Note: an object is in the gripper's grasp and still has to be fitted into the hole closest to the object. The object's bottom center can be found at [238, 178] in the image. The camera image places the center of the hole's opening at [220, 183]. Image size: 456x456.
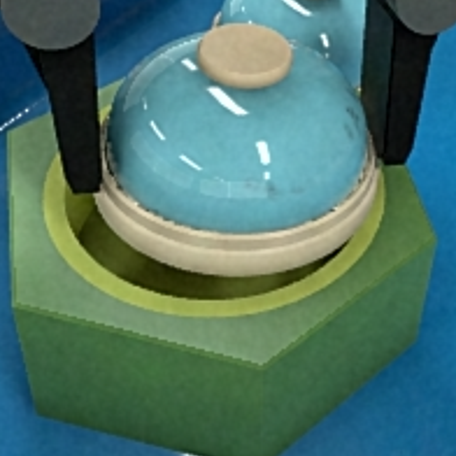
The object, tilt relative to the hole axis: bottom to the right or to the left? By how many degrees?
Left, 2°

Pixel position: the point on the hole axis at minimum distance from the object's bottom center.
[220, 176]

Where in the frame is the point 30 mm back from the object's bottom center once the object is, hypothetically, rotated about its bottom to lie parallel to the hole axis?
[239, 84]

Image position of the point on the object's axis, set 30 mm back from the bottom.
[243, 79]

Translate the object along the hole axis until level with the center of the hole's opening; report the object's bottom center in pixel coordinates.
[238, 185]

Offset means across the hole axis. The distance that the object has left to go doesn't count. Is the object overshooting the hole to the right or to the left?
right

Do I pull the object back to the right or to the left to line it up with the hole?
left

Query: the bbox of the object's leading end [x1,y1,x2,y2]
[93, 95, 374, 279]

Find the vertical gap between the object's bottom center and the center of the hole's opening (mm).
2.4 mm

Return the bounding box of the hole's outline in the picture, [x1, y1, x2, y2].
[64, 89, 366, 300]

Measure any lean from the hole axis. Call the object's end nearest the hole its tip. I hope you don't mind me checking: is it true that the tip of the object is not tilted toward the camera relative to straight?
No

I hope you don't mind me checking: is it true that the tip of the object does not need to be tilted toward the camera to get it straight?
Yes
